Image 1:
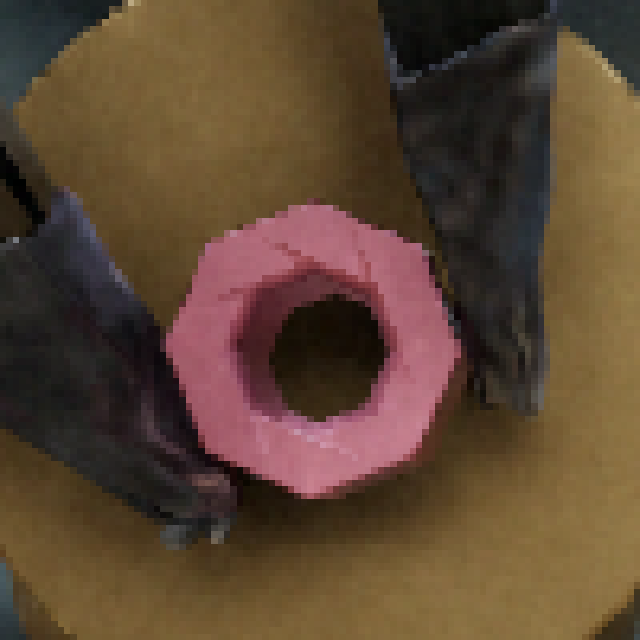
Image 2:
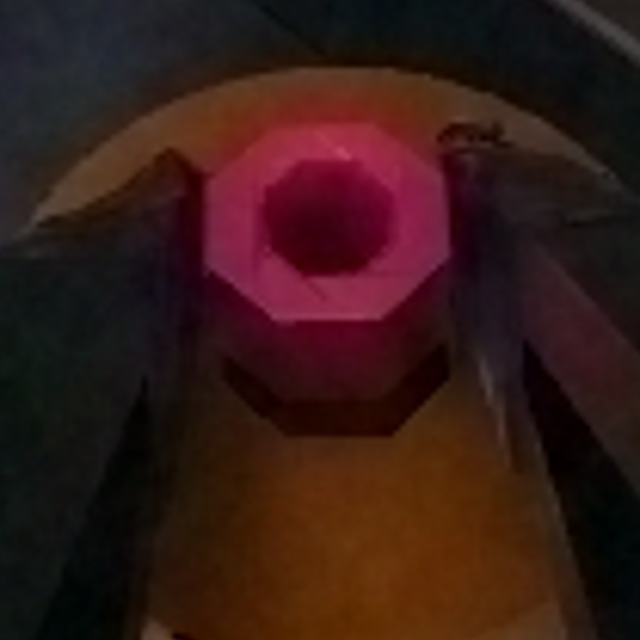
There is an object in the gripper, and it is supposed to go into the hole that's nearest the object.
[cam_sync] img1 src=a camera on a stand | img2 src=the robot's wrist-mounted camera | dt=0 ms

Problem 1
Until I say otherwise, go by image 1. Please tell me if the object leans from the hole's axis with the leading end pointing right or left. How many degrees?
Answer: 0°
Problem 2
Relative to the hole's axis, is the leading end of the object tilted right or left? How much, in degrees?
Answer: 0°
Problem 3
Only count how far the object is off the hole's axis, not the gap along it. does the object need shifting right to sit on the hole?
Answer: no
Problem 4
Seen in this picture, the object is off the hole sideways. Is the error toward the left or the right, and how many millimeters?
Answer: Toward the right, 1 mm
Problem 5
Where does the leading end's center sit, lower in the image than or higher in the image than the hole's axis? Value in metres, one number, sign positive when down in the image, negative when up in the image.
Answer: 0.002
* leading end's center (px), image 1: (337, 362)
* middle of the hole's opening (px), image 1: (328, 345)
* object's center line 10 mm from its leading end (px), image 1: (318, 352)
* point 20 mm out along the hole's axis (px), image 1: (286, 323)
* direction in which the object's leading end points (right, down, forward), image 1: [0.01, -0.05, 1.00]
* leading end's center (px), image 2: (329, 303)
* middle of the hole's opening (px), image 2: (335, 334)
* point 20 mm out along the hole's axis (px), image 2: (333, 202)
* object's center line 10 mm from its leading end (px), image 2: (327, 238)
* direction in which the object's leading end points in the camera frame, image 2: [0.02, 0.71, 0.70]
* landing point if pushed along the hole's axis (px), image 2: (330, 317)
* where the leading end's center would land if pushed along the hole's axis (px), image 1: (341, 364)
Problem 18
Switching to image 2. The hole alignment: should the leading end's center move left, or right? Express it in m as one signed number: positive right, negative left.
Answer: 0.000
